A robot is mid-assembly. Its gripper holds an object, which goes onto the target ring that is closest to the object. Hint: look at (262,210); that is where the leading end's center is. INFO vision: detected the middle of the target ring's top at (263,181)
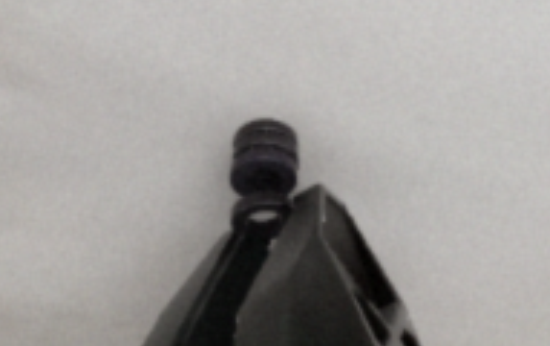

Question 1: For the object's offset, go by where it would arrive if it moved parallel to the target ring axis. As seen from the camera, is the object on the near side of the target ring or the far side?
far

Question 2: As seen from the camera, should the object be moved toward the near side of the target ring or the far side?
near

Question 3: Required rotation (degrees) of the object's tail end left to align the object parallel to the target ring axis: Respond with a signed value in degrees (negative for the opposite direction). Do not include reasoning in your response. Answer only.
6

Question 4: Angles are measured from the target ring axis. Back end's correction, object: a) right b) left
b

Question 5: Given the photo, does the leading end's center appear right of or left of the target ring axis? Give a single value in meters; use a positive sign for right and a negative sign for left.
0.0000

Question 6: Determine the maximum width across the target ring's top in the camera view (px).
68 px

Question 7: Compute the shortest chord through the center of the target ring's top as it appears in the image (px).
45 px

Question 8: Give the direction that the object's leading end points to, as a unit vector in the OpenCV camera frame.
[-0.08, -0.83, 0.55]

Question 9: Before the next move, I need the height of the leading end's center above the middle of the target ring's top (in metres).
0.0014 m

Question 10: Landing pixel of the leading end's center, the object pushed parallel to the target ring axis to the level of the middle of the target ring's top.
(262,202)

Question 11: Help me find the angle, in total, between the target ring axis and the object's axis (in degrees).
7°
